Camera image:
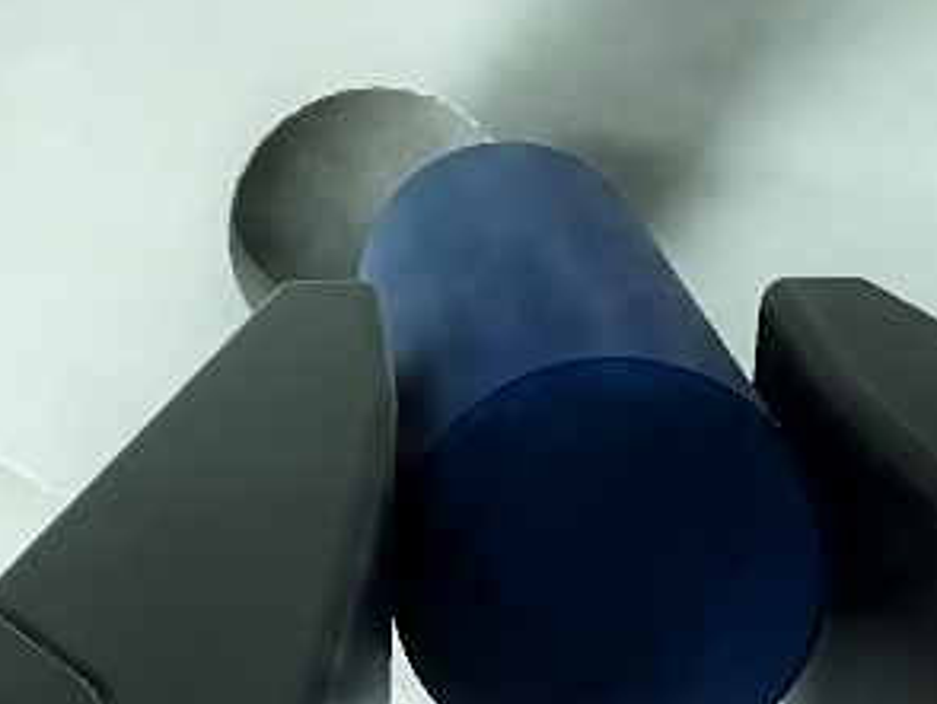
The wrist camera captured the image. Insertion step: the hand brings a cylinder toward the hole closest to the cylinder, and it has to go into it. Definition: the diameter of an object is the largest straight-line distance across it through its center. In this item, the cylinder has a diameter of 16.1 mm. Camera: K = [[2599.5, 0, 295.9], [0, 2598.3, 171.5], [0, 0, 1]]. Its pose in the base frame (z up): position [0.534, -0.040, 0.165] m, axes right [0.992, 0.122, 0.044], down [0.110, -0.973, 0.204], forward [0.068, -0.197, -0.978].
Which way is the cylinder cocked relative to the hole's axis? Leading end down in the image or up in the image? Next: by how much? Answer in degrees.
Down, 2 degrees

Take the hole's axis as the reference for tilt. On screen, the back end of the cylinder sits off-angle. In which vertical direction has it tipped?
Up

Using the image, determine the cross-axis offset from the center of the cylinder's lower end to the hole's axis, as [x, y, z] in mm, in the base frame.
[-6.6, 0.4, 0.0]

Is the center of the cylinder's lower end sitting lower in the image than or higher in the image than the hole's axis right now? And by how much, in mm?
Lower, 1.2 mm

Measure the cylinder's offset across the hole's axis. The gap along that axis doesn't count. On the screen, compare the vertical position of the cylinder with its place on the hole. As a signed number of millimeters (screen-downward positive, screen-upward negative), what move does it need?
-1.2 mm

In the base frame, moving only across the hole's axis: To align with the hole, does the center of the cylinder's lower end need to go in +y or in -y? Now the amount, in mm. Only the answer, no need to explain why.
+y, 0.4 mm

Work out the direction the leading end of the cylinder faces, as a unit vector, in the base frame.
[0.05, -0.03, -1.00]

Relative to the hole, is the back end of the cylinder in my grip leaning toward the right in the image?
No

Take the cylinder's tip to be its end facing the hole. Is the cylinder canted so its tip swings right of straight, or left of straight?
Right

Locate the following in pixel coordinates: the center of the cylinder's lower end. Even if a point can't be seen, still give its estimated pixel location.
(505,285)

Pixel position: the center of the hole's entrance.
(376,231)

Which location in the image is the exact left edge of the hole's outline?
(229,233)

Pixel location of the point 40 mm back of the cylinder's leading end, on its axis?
(584,501)

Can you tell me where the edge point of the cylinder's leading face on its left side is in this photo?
(358,285)

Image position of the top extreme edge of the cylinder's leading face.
(507,139)

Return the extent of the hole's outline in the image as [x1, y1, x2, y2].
[230, 88, 521, 372]

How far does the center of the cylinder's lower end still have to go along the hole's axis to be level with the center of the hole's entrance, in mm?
Unclear from nearly end-on: roughly 4 to 19 mm. A side view would help.

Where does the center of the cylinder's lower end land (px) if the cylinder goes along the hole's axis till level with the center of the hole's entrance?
(488,250)

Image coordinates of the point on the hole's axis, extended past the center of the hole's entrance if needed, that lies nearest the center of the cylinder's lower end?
(387,265)
